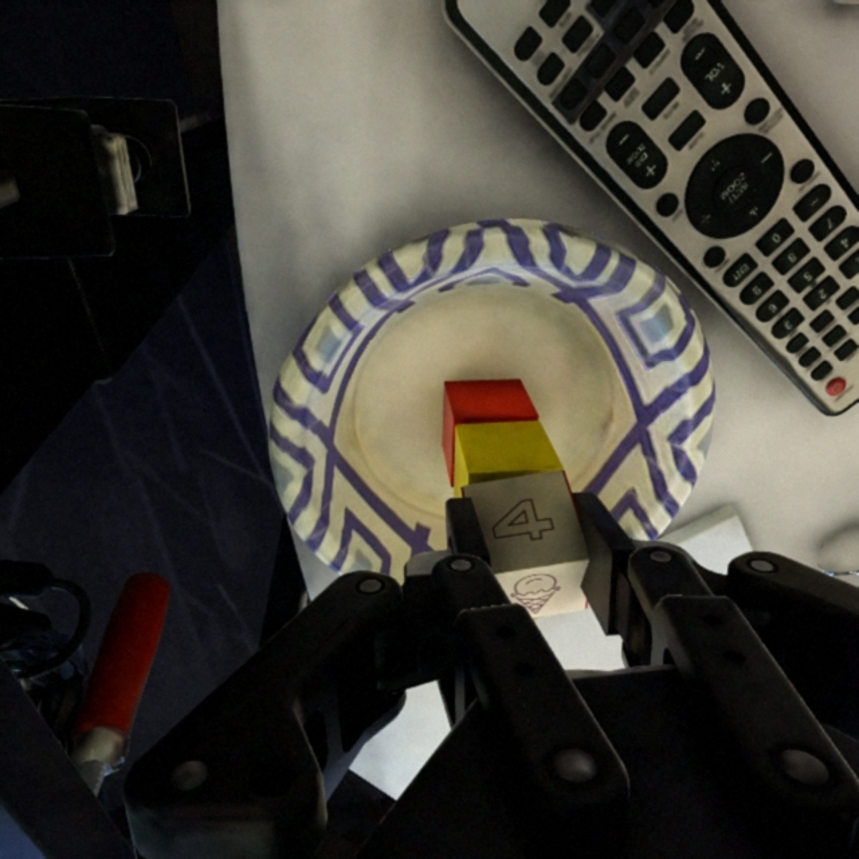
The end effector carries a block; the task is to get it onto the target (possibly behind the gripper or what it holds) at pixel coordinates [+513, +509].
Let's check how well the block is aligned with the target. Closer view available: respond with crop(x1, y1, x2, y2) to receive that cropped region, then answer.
crop(340, 360, 620, 640)
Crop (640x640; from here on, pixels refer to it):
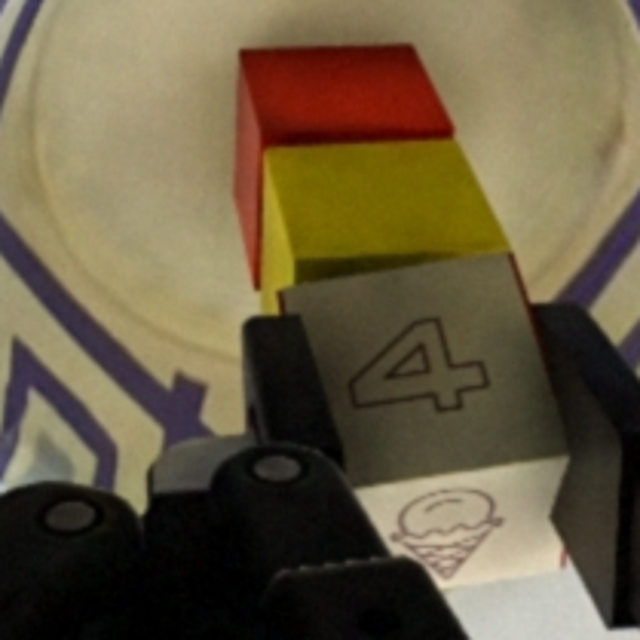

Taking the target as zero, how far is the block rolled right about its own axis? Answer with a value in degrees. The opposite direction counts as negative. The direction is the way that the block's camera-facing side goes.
-9

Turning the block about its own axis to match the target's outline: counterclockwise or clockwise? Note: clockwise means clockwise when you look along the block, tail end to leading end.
Clockwise

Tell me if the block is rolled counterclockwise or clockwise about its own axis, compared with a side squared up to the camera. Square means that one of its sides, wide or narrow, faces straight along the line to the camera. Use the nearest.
Clockwise

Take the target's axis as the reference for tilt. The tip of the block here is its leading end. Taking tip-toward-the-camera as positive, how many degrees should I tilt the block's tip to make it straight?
-15 degrees

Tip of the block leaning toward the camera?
Yes

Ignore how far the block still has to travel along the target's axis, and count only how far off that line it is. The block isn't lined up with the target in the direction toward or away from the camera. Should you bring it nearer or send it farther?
Farther

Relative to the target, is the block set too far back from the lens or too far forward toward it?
Too far forward toward the lens, 6.2 mm.

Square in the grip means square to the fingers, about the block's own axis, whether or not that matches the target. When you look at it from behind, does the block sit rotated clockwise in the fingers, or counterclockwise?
counterclockwise
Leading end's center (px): [397, 333]
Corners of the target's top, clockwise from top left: [293, 259], [514, 246], [492, 416], [287, 431]
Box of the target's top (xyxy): [287, 246, 514, 431]
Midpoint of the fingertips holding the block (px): [406, 375]
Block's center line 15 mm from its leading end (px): [420, 432]
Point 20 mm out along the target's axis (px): [431, 442]
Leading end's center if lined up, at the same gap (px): [406, 368]
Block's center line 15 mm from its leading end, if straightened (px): [423, 409]
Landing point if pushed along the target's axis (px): [388, 307]
